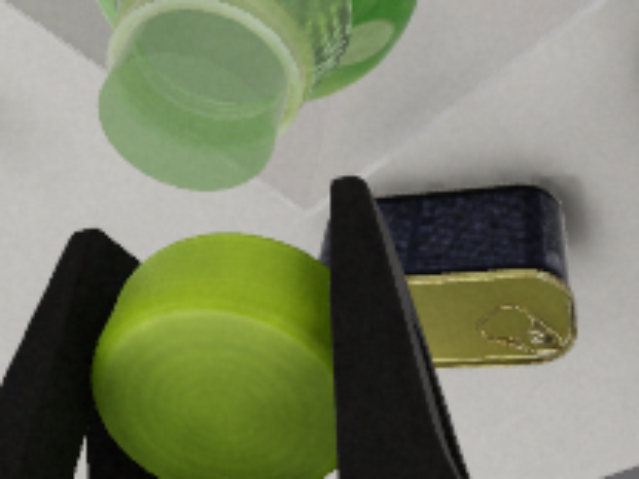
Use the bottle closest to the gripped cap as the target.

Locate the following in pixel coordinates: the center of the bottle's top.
(184, 127)
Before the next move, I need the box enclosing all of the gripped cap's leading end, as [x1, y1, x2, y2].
[115, 232, 372, 439]
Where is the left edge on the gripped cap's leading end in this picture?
(118, 300)
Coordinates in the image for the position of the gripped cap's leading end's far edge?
(205, 429)
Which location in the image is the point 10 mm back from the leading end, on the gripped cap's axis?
(224, 402)
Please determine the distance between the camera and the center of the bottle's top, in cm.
11.9 cm
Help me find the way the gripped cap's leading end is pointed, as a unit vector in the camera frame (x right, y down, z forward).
[0.24, -0.46, 0.86]
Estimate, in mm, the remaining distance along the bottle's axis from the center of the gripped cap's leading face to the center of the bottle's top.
31.4 mm
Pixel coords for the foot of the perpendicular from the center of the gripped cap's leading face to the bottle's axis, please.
(114, 306)
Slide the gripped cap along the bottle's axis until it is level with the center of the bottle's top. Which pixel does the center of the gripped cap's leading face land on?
(290, 157)
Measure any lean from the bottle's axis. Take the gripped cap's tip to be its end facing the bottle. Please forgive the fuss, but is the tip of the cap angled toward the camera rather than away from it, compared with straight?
No
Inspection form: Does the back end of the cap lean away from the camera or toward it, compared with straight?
The back end leans 18° toward the camera.
